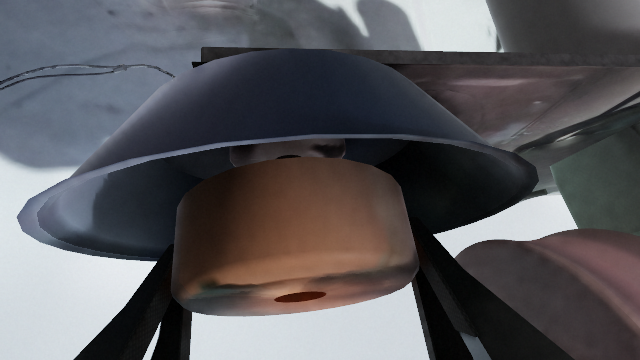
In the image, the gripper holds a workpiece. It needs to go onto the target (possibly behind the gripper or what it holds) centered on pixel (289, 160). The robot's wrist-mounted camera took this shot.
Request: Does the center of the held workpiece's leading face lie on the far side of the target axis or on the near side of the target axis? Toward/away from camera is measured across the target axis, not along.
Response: near side

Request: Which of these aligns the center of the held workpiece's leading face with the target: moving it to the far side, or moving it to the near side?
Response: far side

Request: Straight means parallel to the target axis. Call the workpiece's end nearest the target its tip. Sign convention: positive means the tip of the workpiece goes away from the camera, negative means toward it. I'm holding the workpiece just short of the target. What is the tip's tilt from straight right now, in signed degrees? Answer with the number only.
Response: 9
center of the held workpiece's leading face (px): [293, 214]
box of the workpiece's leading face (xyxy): [177, 156, 401, 248]
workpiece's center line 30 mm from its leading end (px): [299, 286]
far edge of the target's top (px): [290, 179]
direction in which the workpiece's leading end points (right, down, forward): [-0.12, -0.88, 0.46]
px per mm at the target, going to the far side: 0.8
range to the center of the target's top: 16.6 cm
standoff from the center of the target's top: 27.5 mm
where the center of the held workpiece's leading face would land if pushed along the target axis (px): [288, 155]
